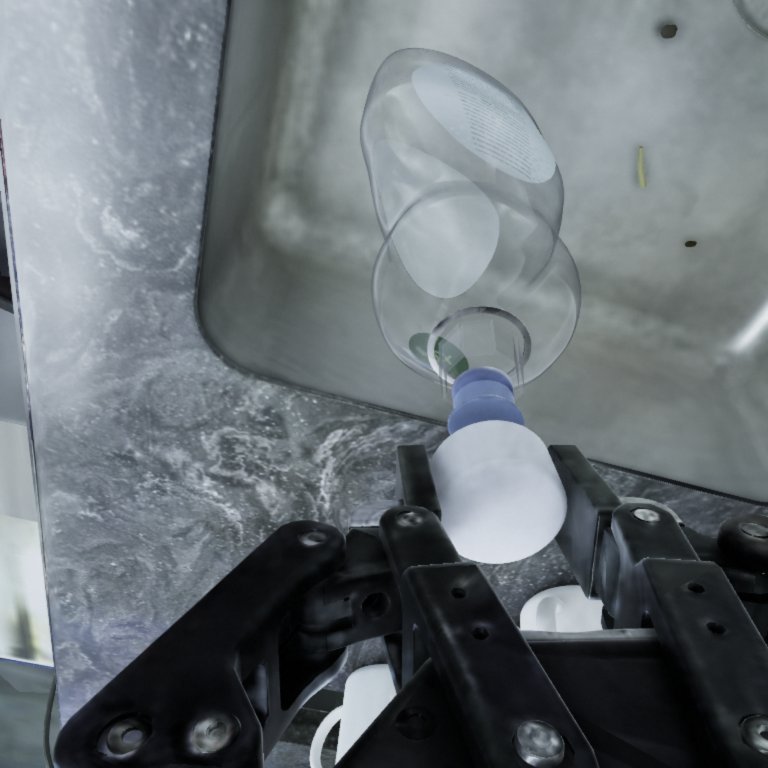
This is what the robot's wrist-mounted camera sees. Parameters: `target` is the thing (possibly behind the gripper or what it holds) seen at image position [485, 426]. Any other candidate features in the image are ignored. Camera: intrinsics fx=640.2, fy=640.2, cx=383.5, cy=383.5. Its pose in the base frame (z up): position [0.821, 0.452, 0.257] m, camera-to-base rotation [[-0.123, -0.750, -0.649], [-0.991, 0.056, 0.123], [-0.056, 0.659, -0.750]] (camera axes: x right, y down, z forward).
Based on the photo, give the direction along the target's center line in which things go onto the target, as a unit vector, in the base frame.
[0.00, 0.00, -1.00]
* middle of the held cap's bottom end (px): (489, 472)
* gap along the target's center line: 1.29 cm
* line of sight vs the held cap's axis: 37°
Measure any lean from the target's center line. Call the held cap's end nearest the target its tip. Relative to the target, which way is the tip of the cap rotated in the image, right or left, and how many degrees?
Left, 7 degrees
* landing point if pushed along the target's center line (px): (486, 436)
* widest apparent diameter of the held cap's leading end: 124 px
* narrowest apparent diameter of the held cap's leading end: 99 px
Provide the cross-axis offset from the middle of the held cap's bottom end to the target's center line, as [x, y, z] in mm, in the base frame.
[4.0, 0.0, 0.0]
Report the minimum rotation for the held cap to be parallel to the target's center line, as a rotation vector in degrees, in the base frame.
[-7, -13, 0]
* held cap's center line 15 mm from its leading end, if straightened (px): (493, 519)
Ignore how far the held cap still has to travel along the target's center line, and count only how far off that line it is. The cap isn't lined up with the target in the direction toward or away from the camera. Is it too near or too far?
Too far
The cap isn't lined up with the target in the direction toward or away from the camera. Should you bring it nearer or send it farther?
Nearer
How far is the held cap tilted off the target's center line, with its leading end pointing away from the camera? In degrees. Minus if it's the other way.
13
